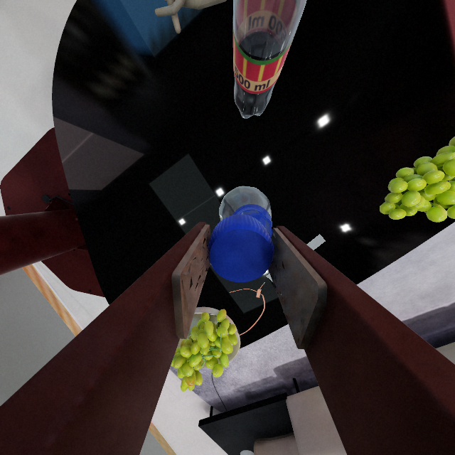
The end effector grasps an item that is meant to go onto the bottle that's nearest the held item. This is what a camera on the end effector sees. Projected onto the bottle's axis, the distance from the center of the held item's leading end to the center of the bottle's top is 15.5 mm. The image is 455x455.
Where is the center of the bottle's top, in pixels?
(253, 231)
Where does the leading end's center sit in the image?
(239, 241)
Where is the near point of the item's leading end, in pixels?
(231, 215)
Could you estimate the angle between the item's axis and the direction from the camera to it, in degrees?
27
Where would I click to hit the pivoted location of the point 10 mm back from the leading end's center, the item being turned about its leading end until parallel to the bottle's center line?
(240, 248)
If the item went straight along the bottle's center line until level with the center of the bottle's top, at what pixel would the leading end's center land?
(238, 232)
